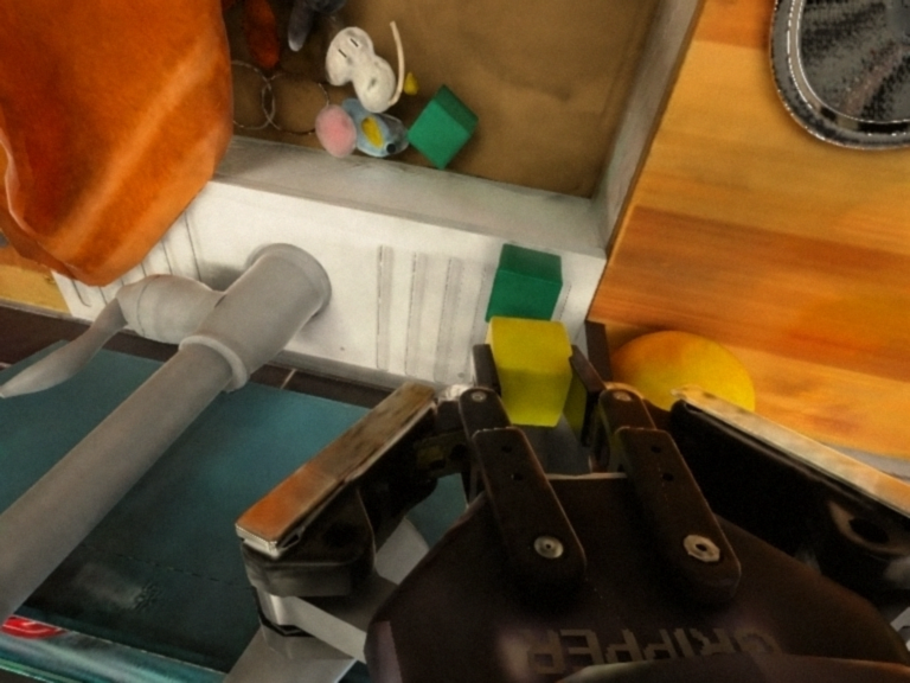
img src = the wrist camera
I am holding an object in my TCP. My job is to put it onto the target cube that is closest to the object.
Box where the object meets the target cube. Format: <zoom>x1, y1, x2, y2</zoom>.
<zoom>430, 220, 620, 410</zoom>
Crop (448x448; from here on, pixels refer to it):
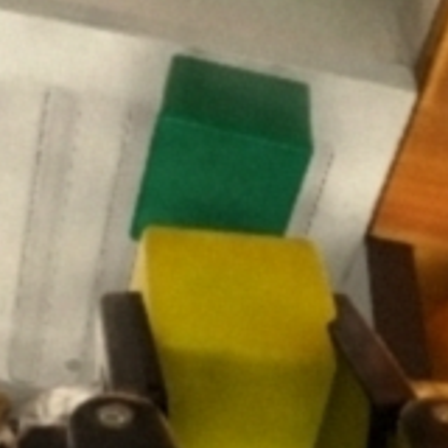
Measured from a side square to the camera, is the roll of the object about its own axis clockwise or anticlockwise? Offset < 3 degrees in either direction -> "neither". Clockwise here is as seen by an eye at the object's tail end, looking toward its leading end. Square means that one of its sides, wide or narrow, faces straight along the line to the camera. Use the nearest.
clockwise
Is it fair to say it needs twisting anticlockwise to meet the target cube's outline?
No
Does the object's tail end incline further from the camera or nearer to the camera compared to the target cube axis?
further
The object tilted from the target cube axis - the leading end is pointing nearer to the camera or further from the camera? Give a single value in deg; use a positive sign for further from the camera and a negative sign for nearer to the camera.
-5
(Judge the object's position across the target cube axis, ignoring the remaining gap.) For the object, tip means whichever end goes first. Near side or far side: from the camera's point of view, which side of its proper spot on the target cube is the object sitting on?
Far side
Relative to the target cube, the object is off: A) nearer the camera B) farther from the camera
B
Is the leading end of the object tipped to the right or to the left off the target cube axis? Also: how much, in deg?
10 degrees left
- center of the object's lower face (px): (211, 295)
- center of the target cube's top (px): (217, 199)
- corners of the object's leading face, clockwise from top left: (143, 219), (317, 236), (271, 362), (115, 349)
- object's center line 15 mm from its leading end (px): (222, 357)
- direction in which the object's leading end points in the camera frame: [0.00, -0.66, 0.75]
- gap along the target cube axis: 25.5 mm
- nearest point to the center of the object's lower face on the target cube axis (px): (209, 278)
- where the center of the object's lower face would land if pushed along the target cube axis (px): (219, 216)
